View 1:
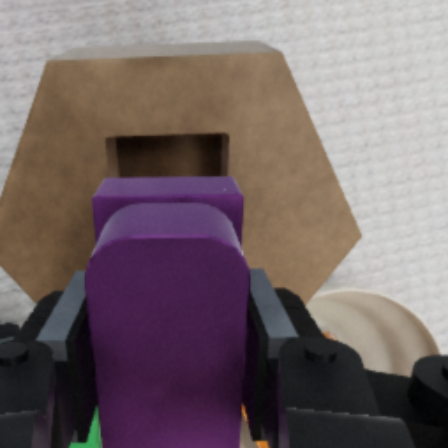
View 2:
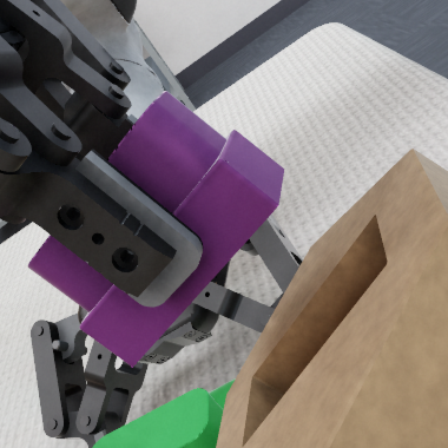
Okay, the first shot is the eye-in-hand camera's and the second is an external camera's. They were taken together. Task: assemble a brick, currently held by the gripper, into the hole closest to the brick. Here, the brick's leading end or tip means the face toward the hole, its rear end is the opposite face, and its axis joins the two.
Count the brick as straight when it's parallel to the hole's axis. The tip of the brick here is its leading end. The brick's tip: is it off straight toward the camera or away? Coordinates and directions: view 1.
Away, by 7°.
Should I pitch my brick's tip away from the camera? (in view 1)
No.
